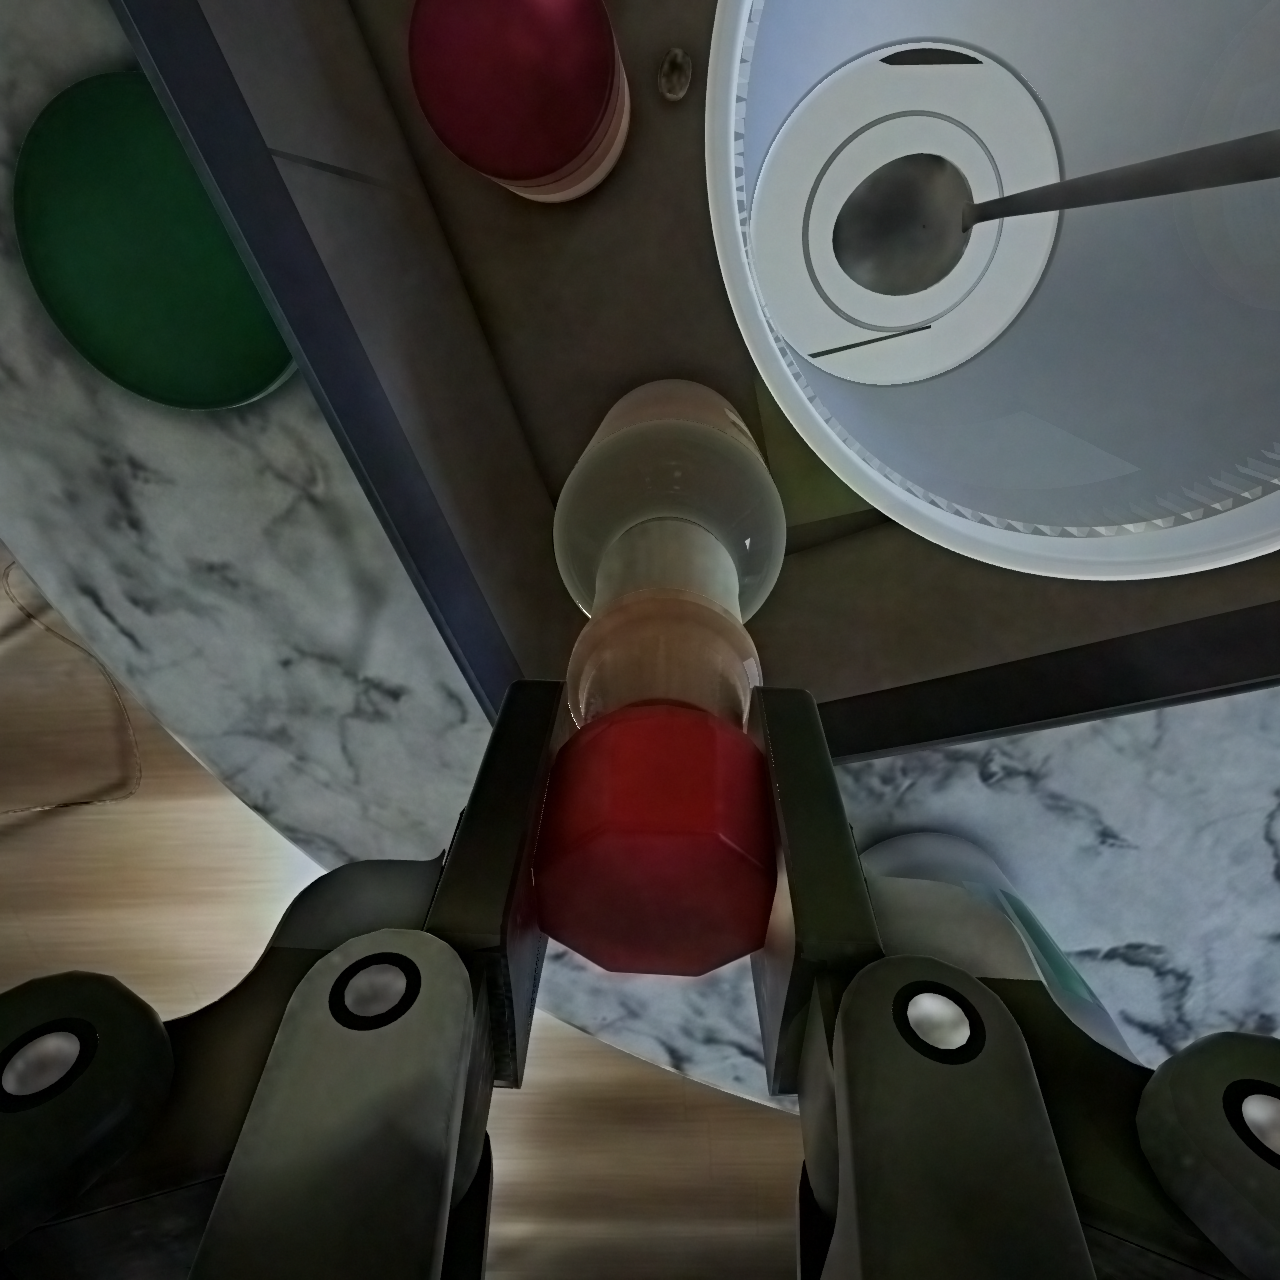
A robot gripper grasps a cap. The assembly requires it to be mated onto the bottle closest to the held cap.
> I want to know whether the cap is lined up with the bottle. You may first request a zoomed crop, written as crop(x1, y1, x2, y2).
crop(510, 570, 900, 960)
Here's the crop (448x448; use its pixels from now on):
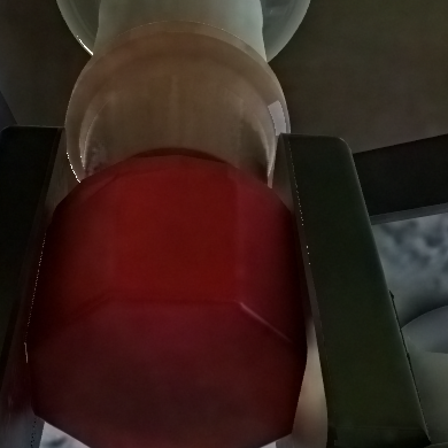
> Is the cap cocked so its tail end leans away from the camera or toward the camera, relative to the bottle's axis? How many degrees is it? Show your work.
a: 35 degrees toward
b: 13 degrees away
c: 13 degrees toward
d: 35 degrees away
If it were straight, the cap would be seen about 35° from end-on
It's seen about 48° from end-on
Its tail end leans 48 - 35 = 13° away from the camera, so its leading end points toward the camera
Answer: b
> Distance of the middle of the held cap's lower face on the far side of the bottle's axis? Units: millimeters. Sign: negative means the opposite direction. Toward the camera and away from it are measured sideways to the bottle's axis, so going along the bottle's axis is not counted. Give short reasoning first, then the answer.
Leading end at [173, 249], bottle at [173, 227]
Gap along the axis ≈ 3.7 mm
Pushed straight on, it lands at [174, 227]
Its miss has a component of 0.3 px away from the camera
Scale that way ≈ 8.65 px/mm
Offset = 0.3 / 8.65 = 0.0 mm
Answer: 0.0
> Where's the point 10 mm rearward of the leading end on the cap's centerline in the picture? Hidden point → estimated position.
[170, 338]
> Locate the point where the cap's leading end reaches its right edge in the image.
[302, 255]
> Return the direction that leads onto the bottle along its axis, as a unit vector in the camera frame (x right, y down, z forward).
[0.05, -0.41, 0.91]
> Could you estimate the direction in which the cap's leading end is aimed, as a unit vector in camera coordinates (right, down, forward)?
[0.05, -0.61, 0.79]
